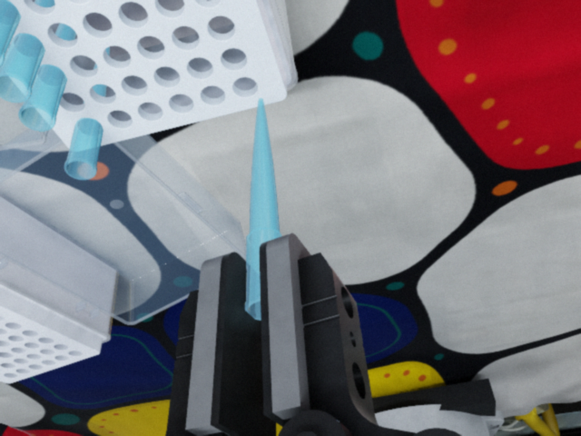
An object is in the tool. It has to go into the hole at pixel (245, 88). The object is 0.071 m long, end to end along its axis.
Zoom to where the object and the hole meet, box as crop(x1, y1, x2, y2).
crop(190, 50, 320, 180)
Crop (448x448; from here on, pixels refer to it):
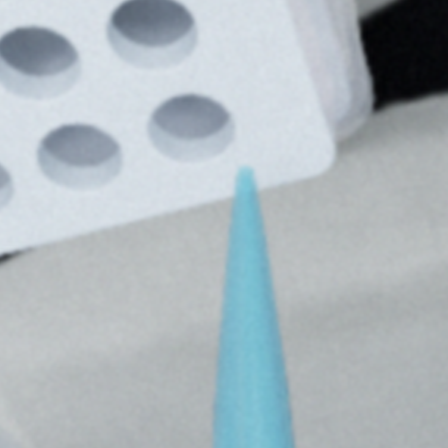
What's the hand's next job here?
Move the object 4.6 mm left and 2.1 mm away from the camera. Then push it straight in.
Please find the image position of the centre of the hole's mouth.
(191, 131)
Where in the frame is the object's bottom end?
(245, 173)
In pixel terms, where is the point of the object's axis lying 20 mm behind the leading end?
(249, 330)
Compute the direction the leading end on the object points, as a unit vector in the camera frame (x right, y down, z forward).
[-0.05, -0.77, 0.64]
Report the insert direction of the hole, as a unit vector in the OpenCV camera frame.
[-0.07, -0.78, 0.62]
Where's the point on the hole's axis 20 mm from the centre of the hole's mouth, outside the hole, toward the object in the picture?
(194, 282)
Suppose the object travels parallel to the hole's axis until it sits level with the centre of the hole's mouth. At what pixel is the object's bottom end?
(242, 111)
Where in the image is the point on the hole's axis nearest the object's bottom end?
(192, 193)
